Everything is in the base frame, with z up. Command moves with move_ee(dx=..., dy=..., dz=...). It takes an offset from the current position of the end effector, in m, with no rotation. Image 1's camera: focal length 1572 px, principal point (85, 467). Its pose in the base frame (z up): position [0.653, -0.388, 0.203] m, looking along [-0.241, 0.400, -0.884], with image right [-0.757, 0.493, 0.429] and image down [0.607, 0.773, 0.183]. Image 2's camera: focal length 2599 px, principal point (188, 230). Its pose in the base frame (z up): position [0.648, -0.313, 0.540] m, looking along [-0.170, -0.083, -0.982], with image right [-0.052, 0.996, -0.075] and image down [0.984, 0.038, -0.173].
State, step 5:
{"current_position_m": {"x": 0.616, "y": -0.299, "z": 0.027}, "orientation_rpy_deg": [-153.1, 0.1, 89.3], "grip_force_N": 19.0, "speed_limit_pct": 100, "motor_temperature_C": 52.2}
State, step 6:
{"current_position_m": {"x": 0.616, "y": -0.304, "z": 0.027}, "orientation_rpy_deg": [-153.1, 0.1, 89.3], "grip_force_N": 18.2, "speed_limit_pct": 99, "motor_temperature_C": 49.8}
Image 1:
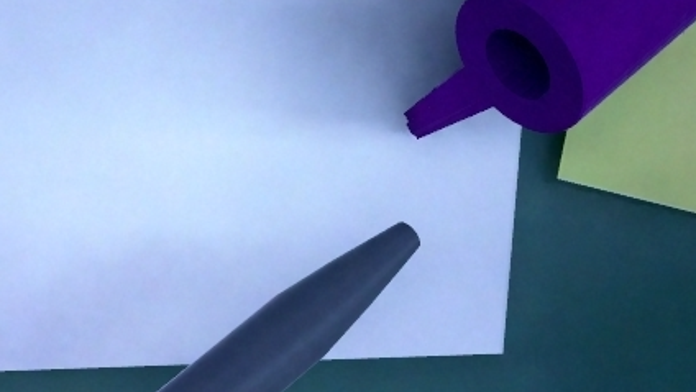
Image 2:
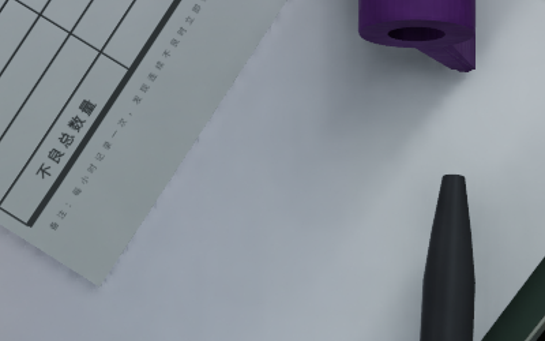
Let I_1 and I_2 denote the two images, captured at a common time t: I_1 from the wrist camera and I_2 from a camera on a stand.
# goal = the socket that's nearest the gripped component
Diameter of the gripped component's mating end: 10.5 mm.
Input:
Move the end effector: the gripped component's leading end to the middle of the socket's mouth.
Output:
move_ee(dx=-0.030, dy=-0.009, dz=-0.003)

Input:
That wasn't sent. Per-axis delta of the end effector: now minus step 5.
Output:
{"x": 0.000, "y": -0.005, "z": 0.000}
